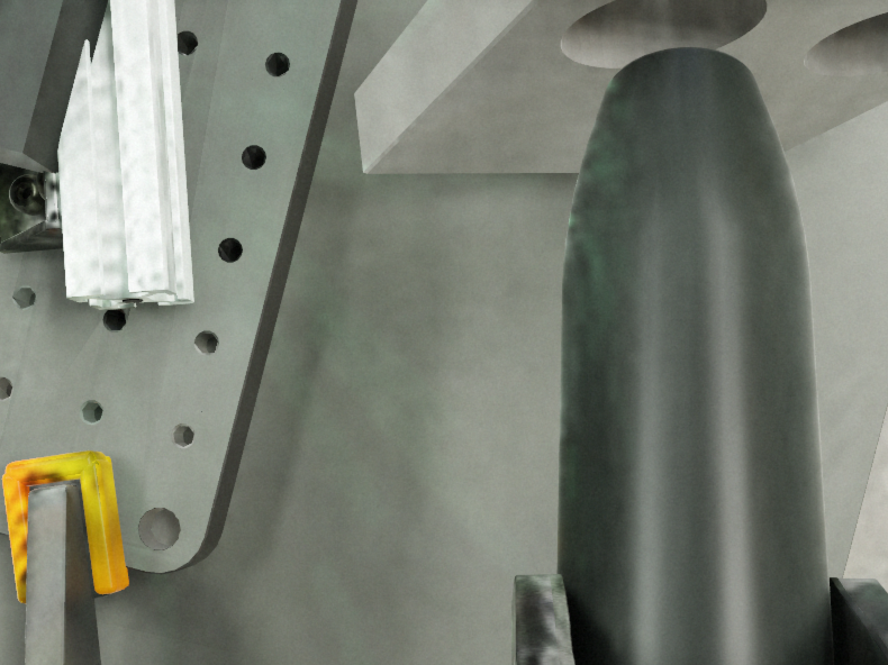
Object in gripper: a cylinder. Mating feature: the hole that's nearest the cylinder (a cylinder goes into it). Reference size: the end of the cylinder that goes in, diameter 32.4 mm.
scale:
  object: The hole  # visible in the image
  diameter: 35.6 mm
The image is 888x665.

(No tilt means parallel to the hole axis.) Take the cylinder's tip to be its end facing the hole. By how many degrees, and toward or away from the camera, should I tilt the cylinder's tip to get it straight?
16 degrees, toward the camera.

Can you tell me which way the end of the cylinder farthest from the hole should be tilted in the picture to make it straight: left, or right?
Right

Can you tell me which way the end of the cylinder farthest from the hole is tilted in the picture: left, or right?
Left

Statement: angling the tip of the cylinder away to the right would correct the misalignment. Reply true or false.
false

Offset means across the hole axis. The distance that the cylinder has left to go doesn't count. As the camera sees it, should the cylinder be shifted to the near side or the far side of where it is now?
the far side

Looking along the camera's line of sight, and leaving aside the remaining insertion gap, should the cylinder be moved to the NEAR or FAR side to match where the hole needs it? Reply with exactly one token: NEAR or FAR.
FAR

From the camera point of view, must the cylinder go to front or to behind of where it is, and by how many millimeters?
To behind, 4.9 mm

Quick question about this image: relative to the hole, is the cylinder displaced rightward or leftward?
It's displaced rightward.
